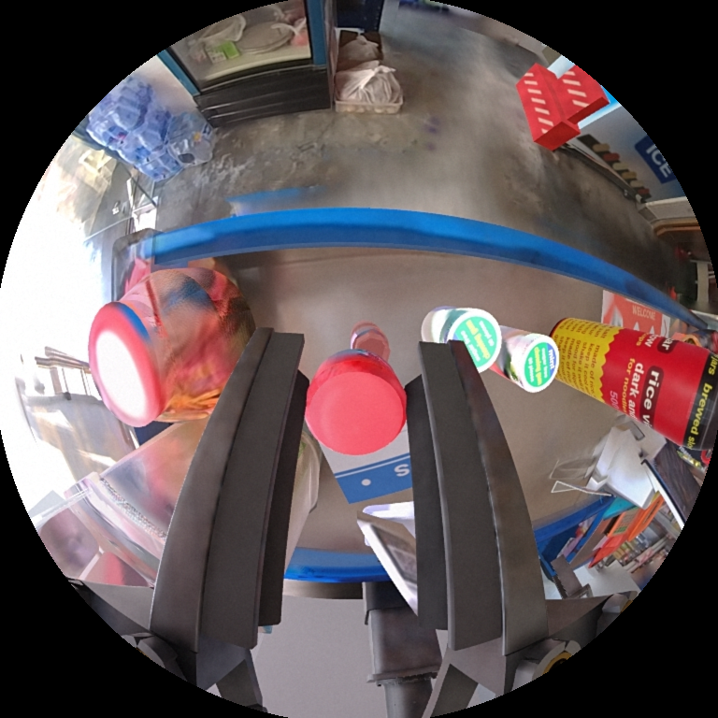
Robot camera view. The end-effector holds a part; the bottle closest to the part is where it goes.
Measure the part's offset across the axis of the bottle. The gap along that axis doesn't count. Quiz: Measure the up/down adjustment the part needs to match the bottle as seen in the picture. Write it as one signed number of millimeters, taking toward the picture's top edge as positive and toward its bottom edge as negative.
-4.9 mm
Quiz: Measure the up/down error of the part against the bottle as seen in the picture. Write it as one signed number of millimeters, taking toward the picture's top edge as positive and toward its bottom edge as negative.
+4.9 mm
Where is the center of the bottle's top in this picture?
[372, 353]
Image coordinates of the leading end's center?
[355, 390]
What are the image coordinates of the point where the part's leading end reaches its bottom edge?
[355, 428]
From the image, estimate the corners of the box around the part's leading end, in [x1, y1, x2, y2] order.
[312, 348, 398, 428]
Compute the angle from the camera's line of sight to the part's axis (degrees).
21°
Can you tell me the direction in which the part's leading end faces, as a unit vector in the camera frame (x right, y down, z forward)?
[-0.02, -0.24, 0.97]
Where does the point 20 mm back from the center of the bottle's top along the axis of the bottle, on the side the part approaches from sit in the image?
[375, 360]
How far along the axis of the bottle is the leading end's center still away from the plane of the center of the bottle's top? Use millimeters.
Unclear when looking along the axis: probably 78 to 95 mm. A look from the side would help.
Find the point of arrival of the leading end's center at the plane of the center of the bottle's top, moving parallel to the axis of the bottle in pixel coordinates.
[353, 346]
